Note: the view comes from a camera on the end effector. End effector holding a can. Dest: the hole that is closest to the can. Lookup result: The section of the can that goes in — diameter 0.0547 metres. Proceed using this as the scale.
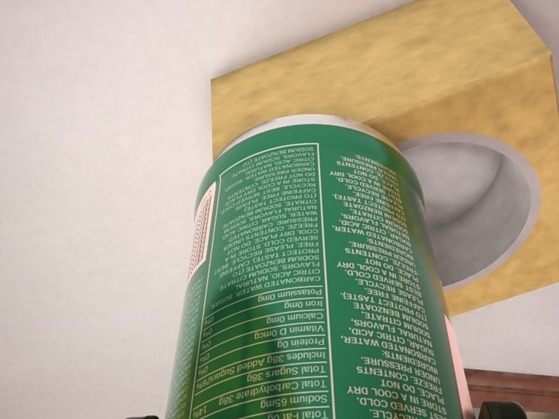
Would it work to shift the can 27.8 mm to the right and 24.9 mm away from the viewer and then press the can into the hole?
No. Swing the can's back end 6 degrees to the right, pivoting on its leading end. Then make that move, and slide it straight in.
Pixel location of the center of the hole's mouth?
[429, 223]
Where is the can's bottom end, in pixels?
[309, 195]
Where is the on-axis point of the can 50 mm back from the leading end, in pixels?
[316, 377]
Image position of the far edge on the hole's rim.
[443, 286]
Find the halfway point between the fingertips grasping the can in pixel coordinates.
[320, 412]
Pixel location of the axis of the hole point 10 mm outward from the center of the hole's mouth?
[440, 250]
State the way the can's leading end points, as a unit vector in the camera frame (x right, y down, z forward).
[-0.03, -0.65, 0.76]
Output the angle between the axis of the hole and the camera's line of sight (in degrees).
47 degrees
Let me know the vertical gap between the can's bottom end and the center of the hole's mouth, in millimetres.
3.2 mm
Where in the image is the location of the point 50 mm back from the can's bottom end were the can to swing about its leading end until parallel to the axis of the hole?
[342, 370]
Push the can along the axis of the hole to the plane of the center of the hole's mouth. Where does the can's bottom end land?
[307, 187]
